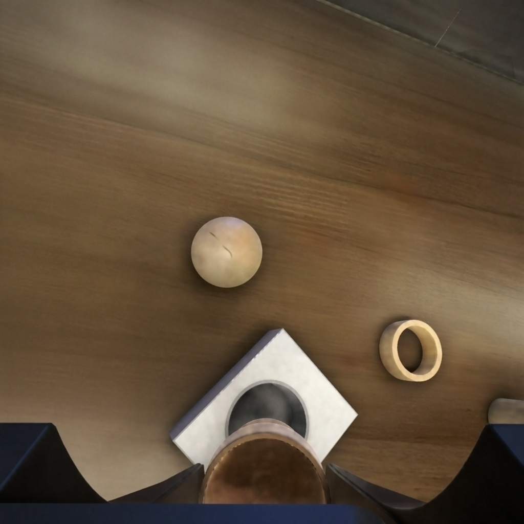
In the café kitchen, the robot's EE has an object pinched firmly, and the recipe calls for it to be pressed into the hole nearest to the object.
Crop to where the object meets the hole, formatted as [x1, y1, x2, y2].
[120, 264, 380, 524]
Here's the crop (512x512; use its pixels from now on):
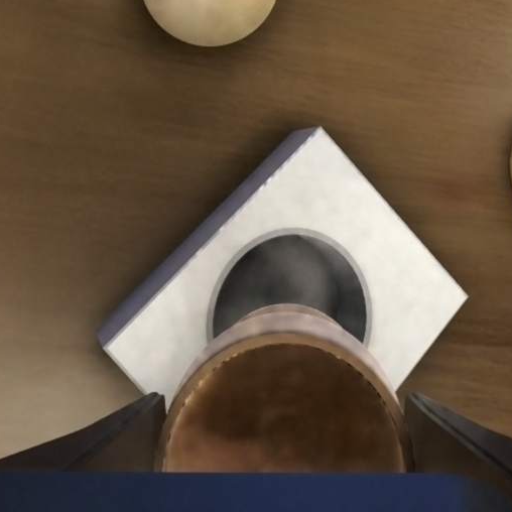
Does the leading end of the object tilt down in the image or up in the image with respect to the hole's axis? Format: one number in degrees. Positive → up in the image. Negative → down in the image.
-1
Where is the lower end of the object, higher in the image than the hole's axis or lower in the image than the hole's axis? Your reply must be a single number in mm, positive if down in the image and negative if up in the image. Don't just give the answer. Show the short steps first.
Leading end at (286, 391), hole at (292, 319)
Gap along the axis ≈ 11.3 mm
Pushed straight in, it lands at (272, 380)
Its miss has a component of 59.0 px down in the image
Scale that way ≈ 4.04 px/mm
Offset = 59.0 / 4.04 = 14.6 mm
Final answer: 14.6
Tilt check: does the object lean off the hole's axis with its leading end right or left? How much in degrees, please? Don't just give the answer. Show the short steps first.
Leading end at (286, 391)
50 mm back along its center line: (284, 460)
If it were straight, that would be at (371, 461)
The difference has a component of 81.8 px left
At about 5.0 px/mm, that's 81.8 / 5.0 = 16.4 mm
Its tail end leans asin(16.4 / 50) = 19° that way, so its leading end points right
Final answer: right, 19 degrees
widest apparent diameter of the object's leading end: 181 px
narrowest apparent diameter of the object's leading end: 163 px
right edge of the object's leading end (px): (368, 391)
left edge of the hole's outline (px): (212, 324)
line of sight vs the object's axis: 13 degrees
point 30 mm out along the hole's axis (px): (334, 341)
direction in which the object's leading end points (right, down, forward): [0.01, 0.26, 0.97]
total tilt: 19 degrees
